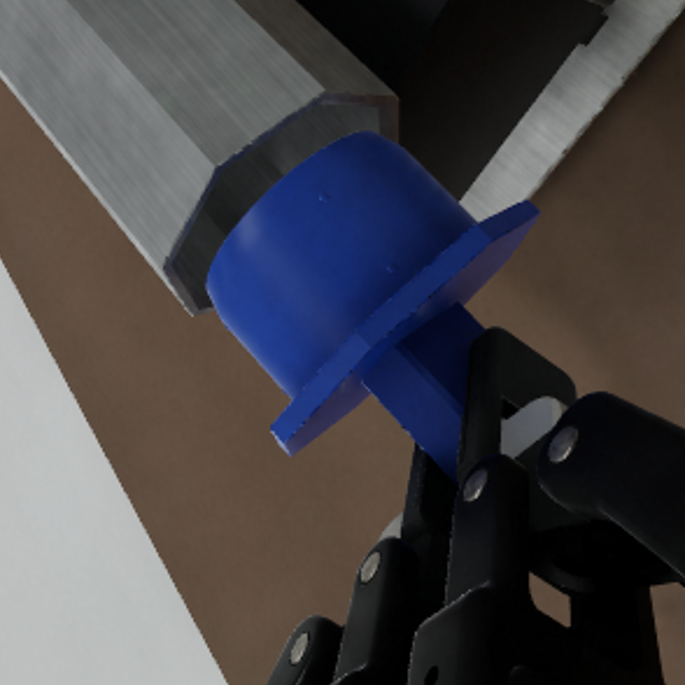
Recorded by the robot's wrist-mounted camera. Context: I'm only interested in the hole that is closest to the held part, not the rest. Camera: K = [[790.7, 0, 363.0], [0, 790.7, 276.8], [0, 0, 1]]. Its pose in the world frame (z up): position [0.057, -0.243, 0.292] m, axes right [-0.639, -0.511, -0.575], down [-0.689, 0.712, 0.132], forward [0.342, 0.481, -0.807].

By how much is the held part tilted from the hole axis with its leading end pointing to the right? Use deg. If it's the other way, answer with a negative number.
-1
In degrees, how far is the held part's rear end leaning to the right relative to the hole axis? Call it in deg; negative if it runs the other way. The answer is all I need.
1
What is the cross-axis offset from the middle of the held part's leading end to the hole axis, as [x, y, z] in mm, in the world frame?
[0.0, 2.8, -5.3]
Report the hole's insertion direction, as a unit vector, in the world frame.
[1.00, 0.00, 0.00]
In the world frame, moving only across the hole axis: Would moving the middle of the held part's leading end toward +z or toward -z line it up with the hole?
-z
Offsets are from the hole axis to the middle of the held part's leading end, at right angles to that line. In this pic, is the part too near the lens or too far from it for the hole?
Too near
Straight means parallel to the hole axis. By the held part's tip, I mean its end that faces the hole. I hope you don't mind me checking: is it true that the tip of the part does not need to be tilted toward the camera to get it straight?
Yes
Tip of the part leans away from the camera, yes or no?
No
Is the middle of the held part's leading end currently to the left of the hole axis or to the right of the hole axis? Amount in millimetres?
0 mm
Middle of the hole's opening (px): (293, 210)
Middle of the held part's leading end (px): (297, 217)
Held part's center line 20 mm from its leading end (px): (365, 290)
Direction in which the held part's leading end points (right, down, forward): [-0.68, -0.71, 0.19]
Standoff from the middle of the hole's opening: 5 mm
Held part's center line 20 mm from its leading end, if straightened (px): (361, 287)
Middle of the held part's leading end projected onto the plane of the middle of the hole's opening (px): (282, 201)
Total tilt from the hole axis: 9 degrees
